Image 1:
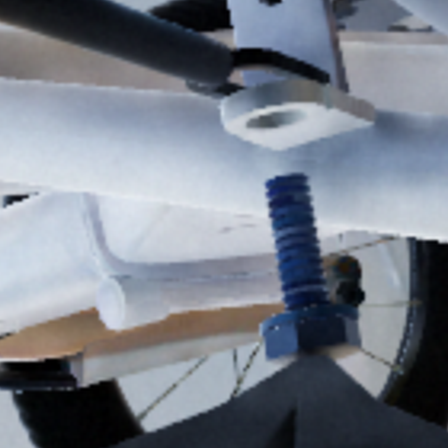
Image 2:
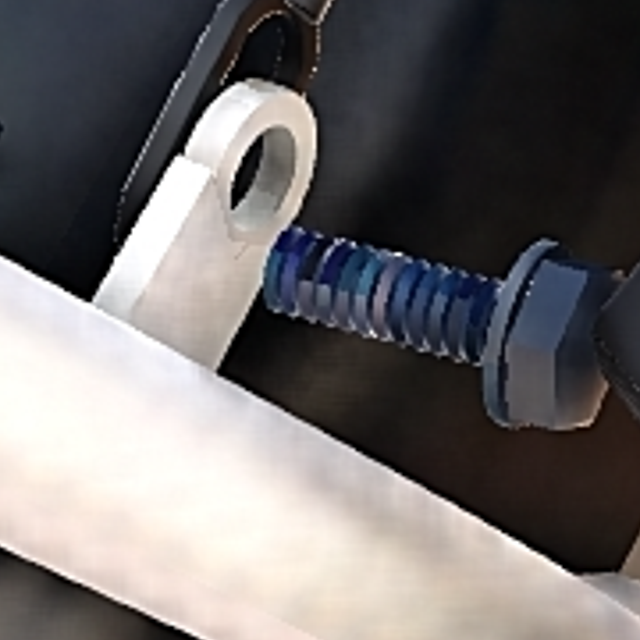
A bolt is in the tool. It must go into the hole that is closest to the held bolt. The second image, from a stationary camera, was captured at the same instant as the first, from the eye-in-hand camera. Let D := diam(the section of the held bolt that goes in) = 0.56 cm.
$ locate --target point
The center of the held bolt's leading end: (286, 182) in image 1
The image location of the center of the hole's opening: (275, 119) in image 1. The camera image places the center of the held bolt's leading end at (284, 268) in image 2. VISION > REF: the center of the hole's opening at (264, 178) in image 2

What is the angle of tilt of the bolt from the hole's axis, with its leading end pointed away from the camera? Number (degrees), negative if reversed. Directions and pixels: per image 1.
+7
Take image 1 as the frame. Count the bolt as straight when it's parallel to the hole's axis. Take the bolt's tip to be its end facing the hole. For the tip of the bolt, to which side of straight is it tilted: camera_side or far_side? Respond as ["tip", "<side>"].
["tip", "far_side"]
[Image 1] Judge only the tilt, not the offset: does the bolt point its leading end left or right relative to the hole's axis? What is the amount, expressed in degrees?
1 degree right
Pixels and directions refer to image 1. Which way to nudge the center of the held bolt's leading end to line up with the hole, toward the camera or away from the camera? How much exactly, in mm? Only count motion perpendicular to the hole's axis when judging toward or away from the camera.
6 mm toward
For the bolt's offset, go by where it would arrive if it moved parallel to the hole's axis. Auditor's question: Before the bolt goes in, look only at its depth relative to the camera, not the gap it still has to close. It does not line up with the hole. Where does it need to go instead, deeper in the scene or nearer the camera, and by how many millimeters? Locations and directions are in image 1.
Nearer the camera, 6 mm
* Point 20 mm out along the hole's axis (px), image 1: (306, 288)
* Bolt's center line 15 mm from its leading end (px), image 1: (306, 301)
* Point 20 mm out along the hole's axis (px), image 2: (520, 274)
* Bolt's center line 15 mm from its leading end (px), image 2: (494, 324)
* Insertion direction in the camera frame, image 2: [-0.86, -0.34, 0.38]
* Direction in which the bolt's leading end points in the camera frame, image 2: [-0.91, -0.25, 0.32]
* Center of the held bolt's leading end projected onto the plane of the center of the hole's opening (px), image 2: (208, 239)
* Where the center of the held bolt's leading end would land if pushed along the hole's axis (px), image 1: (277, 133)
